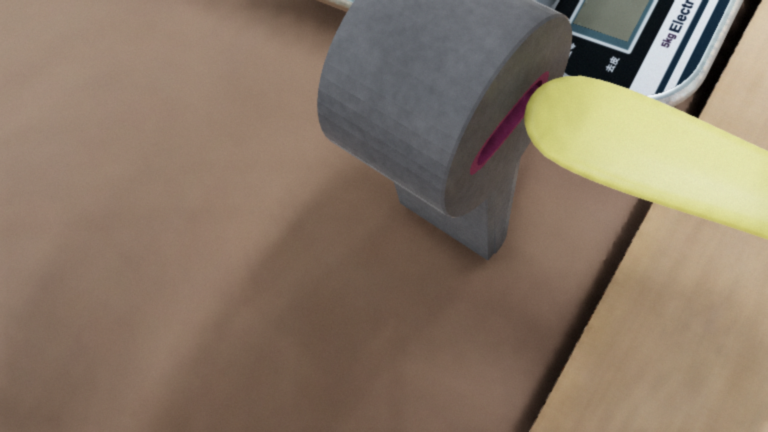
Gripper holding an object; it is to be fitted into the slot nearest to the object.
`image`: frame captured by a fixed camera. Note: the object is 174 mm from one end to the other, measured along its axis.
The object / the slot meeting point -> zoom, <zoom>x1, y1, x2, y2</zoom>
<zoom>378, 0, 768, 390</zoom>
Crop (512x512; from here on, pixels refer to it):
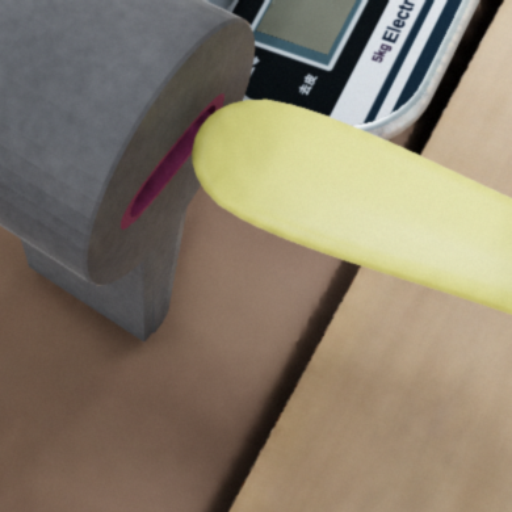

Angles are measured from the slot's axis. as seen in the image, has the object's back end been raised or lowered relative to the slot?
it's been raised.

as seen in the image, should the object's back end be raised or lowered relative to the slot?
it should be lowered.

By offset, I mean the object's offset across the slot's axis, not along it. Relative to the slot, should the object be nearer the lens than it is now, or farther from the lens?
Farther

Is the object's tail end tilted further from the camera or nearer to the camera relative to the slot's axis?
Further

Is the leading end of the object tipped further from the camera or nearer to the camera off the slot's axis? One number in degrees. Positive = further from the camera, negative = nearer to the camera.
-11

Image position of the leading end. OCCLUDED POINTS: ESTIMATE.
(197, 132)

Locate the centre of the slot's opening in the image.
(173, 160)

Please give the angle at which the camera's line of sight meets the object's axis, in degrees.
85

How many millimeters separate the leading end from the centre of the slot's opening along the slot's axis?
3 mm

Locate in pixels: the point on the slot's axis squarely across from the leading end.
(189, 169)

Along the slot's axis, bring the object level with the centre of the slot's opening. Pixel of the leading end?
(181, 124)
